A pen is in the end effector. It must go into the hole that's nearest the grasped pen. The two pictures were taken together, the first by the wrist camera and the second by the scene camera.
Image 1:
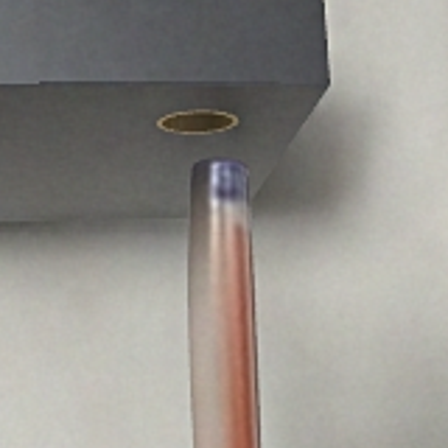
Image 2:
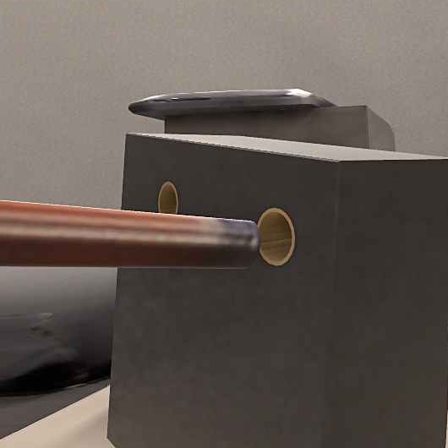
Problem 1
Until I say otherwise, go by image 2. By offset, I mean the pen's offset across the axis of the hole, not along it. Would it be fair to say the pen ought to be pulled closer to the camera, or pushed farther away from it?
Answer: pushed
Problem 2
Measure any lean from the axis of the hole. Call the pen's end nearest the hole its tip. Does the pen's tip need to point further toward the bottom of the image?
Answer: No
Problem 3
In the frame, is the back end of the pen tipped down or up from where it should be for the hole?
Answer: up
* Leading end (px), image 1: (219, 168)
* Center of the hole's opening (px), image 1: (197, 122)
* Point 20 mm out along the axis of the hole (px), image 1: (201, 242)
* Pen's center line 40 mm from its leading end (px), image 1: (226, 416)
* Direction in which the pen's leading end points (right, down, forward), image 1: [-0.04, -0.97, 0.26]
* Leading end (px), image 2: (247, 244)
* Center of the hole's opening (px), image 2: (274, 236)
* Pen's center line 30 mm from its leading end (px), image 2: (56, 235)
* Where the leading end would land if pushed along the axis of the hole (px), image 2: (284, 239)
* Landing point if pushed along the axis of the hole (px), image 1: (217, 122)
